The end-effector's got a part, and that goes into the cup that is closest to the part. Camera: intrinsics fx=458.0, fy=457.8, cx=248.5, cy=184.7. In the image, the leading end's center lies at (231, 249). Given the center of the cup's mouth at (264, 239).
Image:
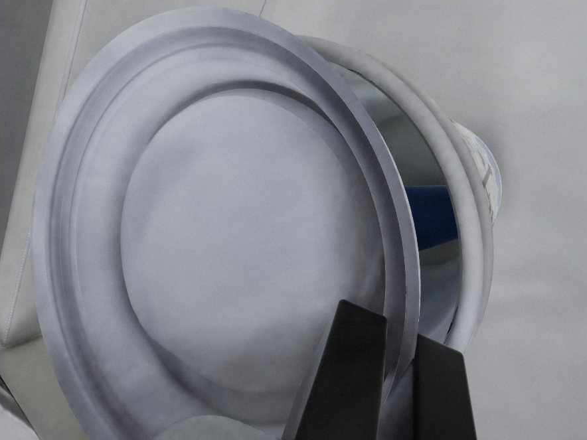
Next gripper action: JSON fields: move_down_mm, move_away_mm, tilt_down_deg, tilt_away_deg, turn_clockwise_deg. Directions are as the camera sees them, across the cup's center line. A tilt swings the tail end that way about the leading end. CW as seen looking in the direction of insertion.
{"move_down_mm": 0.2, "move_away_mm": -4.1, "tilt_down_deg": 4, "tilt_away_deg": 3, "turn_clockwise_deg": 0}
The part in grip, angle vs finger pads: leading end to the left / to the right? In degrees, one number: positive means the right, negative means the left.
21
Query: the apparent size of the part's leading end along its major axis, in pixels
346
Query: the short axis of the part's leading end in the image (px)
274
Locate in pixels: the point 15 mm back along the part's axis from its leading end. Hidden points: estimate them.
(183, 258)
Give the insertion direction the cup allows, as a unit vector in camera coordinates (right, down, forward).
[0.60, -0.09, 0.79]
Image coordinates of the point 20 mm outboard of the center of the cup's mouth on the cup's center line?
(204, 258)
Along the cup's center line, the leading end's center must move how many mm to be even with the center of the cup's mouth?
7 mm
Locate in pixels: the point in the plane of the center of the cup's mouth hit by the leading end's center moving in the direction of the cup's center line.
(250, 242)
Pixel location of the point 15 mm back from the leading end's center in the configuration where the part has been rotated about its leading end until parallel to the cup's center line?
(182, 264)
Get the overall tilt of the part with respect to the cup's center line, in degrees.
5
